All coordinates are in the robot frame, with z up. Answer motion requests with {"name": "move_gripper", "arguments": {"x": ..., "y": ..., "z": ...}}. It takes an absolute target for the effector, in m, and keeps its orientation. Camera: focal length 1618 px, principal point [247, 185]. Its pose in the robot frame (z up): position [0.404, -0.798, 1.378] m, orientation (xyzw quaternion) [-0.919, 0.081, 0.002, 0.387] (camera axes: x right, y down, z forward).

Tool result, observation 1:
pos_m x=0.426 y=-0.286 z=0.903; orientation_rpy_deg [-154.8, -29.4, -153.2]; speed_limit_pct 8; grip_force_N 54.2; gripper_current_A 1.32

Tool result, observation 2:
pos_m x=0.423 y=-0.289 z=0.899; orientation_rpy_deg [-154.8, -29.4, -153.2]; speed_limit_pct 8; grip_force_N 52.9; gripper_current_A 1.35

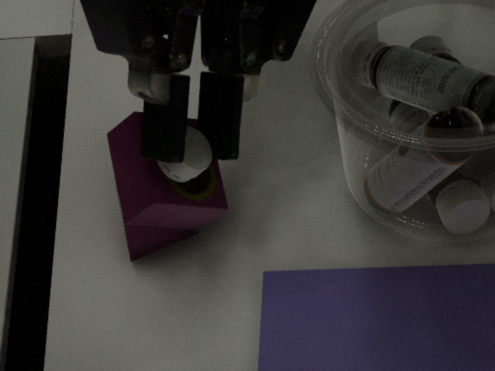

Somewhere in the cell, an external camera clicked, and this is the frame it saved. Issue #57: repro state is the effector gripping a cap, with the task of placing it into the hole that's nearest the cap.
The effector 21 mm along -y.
{"name": "move_gripper", "arguments": {"x": 0.423, "y": -0.310, "z": 0.899}}
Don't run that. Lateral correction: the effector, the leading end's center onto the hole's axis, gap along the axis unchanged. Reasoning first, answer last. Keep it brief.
Now at x=0.423 y=-0.289 z=0.899
Move by x=0.009 y=0.002 z=-0.007
x: 0.423 + 0.009 = 0.432
y: -0.289 + 0.002 = -0.287
z: 0.899 - 0.007 = 0.892
Answer: {"name": "move_gripper", "arguments": {"x": 0.432, "y": -0.287, "z": 0.892}}
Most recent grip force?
52.9 N
